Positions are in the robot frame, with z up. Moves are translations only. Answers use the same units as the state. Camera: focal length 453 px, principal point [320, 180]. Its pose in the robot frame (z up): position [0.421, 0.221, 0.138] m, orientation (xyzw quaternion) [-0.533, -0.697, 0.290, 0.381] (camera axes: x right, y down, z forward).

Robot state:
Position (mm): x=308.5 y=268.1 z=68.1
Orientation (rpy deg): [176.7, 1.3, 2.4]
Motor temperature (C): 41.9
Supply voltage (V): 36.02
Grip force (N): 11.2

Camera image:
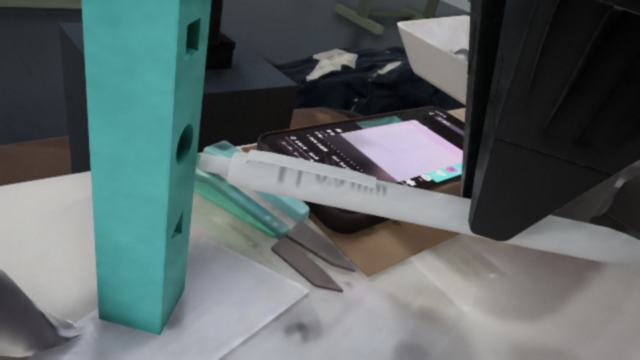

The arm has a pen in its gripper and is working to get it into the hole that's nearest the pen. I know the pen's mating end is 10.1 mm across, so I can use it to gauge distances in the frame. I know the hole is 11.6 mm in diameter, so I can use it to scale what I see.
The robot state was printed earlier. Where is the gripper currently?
x=308.5 y=268.1 z=68.1
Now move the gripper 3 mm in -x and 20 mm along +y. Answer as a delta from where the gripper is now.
x=-3.0 y=20.0 z=0.0
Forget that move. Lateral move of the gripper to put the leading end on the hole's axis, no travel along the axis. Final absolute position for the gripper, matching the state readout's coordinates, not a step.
x=312.7 y=268.1 z=75.0
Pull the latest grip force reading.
11.2 N
